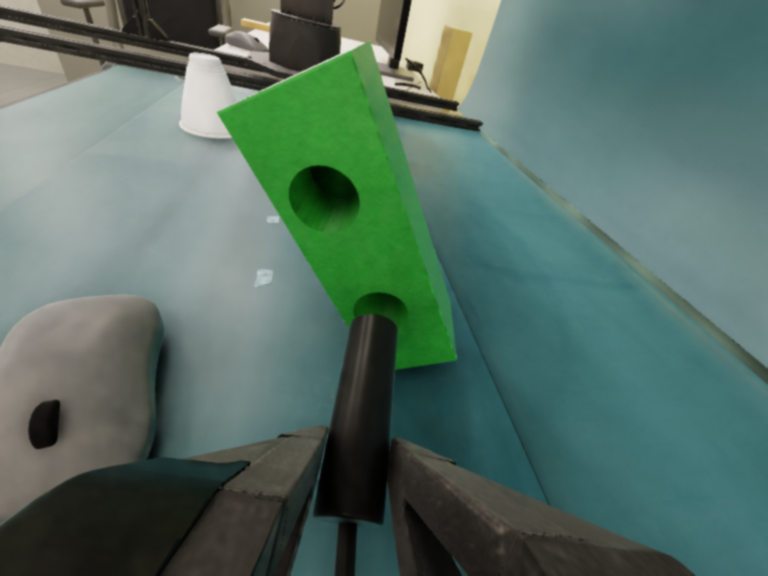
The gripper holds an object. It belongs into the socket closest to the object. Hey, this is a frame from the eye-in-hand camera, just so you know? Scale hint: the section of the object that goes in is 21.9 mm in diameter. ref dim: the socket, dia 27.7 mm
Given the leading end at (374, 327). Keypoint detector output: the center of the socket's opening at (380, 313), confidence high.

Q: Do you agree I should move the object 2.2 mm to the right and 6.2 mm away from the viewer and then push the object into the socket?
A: Not yet. Tilt the object's back end 8 deg toward the viewer, pivoting on its leading end. Then make that move, and guide it straight in.
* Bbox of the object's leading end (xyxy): [350, 312, 398, 341]
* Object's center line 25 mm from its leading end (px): (367, 378)
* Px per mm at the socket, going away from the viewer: 1.4
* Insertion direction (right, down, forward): [0.08, -0.64, 0.76]
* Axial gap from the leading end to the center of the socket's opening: 16.0 mm
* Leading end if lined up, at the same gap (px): (377, 337)
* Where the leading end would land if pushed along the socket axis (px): (377, 303)
